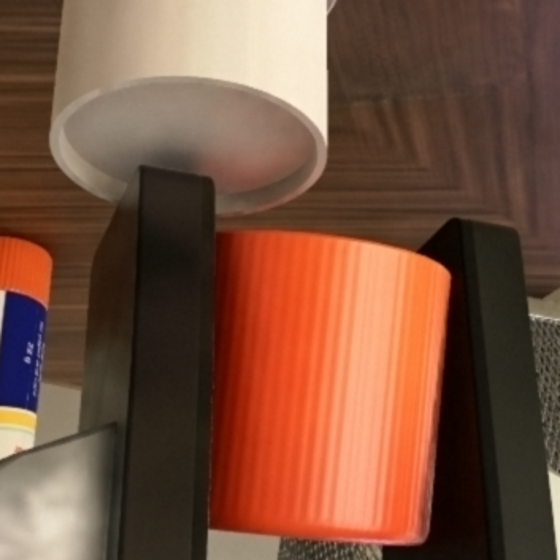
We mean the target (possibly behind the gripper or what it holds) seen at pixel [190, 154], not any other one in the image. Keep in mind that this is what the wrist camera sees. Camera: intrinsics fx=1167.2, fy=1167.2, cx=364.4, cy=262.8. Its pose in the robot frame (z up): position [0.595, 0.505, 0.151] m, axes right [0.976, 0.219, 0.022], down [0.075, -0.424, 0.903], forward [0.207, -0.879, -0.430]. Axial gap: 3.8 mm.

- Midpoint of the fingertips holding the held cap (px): (299, 241)
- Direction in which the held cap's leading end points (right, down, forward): [0.09, -0.98, 0.20]

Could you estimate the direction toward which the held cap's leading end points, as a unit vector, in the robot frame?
[0.06, 0.26, -0.97]
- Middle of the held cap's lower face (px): (312, 263)

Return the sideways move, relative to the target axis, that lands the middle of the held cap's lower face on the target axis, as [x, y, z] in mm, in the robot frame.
[-12.9, 12.0, 0.0]
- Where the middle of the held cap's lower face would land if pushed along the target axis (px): (312, 229)

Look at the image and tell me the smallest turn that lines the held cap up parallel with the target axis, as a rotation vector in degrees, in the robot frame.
[-15, 3, 0]

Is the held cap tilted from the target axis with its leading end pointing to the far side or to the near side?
Near side

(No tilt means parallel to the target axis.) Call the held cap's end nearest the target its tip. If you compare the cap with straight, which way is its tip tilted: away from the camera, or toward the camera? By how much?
Toward the camera, 14 degrees
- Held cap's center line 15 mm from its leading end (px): (296, 419)
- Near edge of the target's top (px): (184, 75)
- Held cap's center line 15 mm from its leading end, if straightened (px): (312, 412)

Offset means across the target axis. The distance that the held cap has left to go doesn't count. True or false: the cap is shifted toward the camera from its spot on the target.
False

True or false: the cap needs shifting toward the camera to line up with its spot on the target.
True
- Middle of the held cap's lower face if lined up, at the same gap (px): (188, 192)
